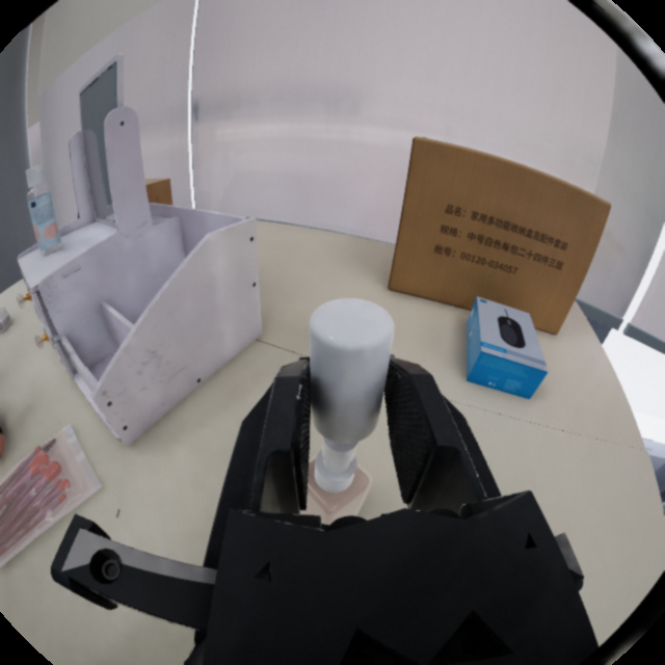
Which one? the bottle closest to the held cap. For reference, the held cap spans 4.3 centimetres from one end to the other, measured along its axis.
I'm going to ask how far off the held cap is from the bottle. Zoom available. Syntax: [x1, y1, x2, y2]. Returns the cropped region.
[230, 280, 430, 480]
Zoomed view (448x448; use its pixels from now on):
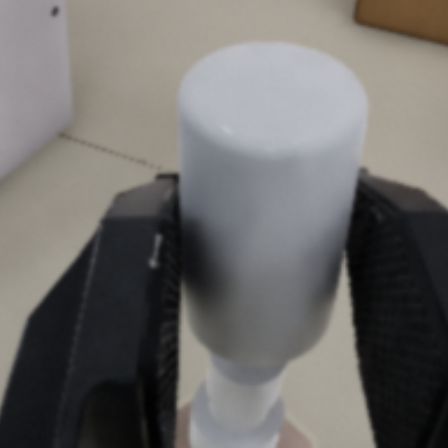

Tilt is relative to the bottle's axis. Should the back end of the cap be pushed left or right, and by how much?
Right, 4°

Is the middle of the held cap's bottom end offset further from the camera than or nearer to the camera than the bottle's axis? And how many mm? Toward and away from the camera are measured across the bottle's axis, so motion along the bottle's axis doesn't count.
nearer, 2.1 mm

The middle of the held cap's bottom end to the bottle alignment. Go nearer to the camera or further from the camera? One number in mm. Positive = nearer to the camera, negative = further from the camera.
-2.1
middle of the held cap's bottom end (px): (258, 305)
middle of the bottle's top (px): (249, 349)
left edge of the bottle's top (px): (210, 342)
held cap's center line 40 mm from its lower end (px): (272, 101)
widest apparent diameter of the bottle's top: 80 px
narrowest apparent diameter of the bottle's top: 65 px
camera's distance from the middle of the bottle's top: 12.4 cm
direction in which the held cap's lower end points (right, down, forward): [-0.02, 0.80, 0.59]
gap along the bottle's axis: 16.4 mm
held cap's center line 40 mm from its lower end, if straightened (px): (293, 105)
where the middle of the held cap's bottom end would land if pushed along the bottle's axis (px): (248, 358)
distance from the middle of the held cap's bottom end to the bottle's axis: 2.1 mm
